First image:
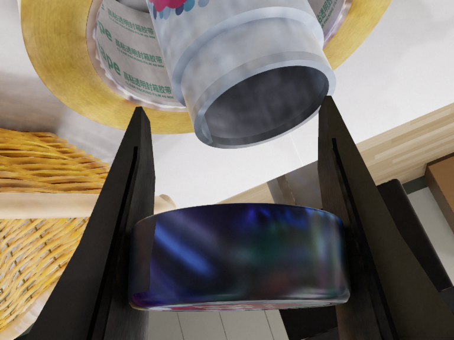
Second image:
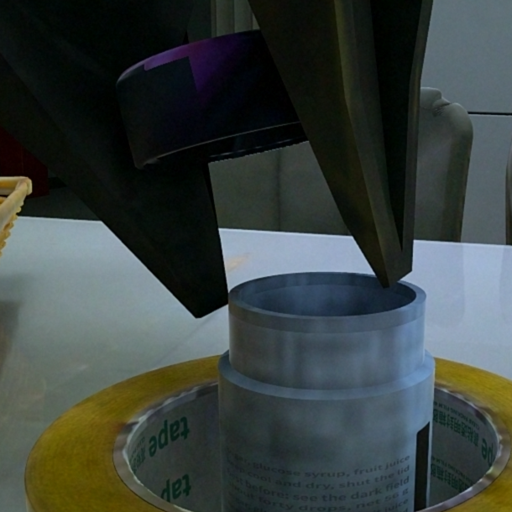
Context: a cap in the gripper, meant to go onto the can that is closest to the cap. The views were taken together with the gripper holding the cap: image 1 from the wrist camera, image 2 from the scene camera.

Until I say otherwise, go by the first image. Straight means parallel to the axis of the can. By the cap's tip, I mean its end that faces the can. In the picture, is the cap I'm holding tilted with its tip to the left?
No
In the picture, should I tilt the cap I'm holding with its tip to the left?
Yes
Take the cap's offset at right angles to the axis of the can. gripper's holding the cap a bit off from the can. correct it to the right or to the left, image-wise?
to the right
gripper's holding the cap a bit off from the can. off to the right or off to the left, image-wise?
to the left
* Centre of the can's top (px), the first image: (265, 110)
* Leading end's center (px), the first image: (236, 231)
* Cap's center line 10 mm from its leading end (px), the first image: (238, 273)
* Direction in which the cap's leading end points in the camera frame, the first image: [-0.03, -0.93, 0.36]
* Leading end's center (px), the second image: (258, 143)
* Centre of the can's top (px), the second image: (328, 292)
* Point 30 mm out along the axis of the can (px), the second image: (329, 143)
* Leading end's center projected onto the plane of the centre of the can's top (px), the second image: (260, 281)
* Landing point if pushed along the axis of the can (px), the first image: (203, 129)
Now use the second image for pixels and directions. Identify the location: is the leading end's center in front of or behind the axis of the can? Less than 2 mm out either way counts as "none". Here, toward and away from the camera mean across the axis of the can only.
Behind
